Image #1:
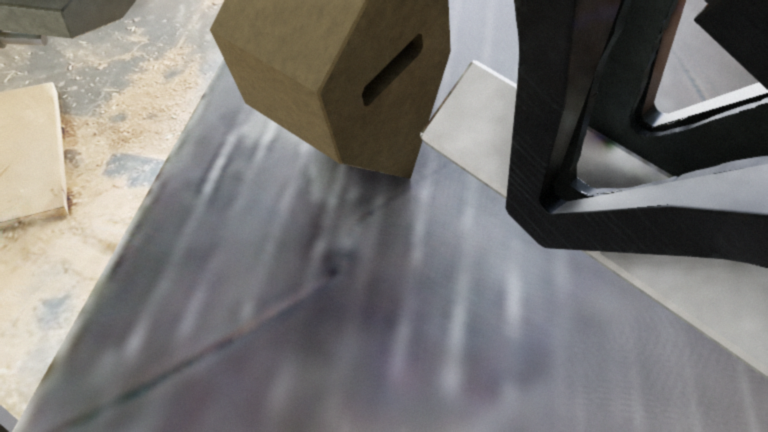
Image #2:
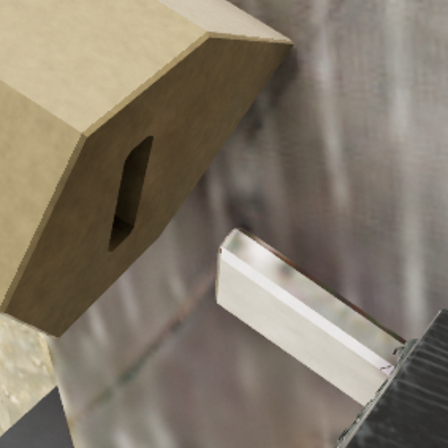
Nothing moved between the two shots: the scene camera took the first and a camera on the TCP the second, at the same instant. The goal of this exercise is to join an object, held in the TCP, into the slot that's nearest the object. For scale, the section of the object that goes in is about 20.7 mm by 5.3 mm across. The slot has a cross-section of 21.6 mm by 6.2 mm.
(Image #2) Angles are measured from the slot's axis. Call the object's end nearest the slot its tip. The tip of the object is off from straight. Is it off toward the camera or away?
toward
